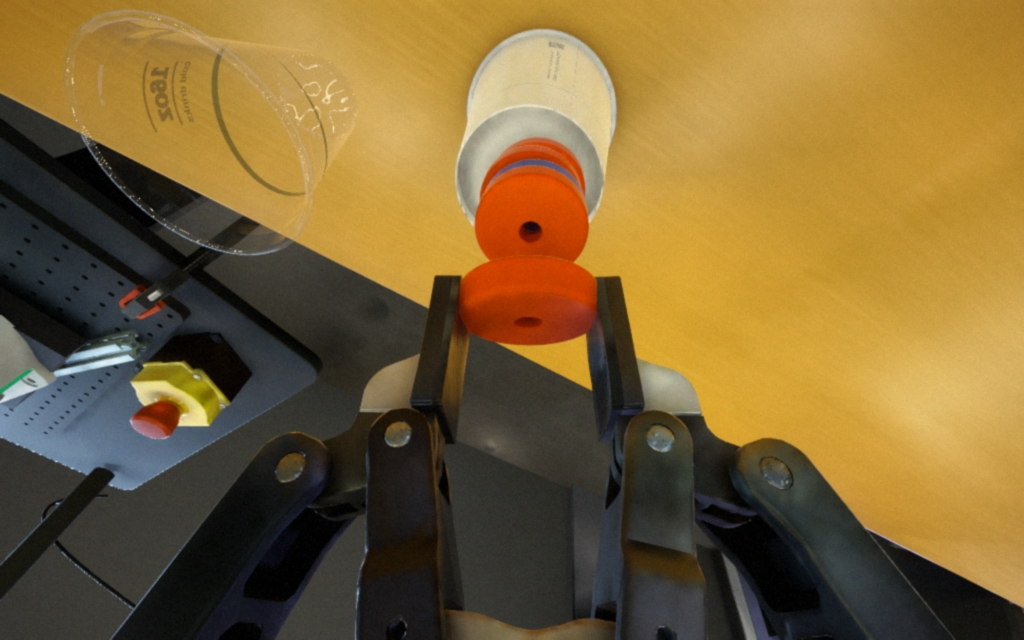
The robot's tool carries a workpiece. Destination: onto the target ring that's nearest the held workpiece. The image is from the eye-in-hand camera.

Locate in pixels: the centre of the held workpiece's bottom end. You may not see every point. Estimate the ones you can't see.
[528, 289]
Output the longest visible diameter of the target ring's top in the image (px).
114 px
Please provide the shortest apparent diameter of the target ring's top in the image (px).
103 px
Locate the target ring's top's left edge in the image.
[473, 225]
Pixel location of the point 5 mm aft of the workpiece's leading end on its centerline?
[528, 306]
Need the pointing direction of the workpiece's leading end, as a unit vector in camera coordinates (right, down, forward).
[0.02, -0.92, 0.40]
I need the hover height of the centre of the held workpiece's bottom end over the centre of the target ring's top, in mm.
30 mm
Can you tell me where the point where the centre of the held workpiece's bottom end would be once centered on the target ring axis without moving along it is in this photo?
[523, 283]
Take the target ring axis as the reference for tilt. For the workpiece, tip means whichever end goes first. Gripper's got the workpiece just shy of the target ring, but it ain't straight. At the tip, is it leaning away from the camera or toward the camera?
Toward
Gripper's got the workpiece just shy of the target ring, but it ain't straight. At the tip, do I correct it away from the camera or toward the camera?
Away
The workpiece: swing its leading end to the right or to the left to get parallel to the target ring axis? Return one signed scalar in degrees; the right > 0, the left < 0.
6.4
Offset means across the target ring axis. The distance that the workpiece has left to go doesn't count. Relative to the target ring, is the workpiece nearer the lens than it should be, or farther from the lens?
Farther
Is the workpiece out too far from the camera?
Yes
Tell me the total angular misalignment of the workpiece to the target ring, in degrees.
27.9°
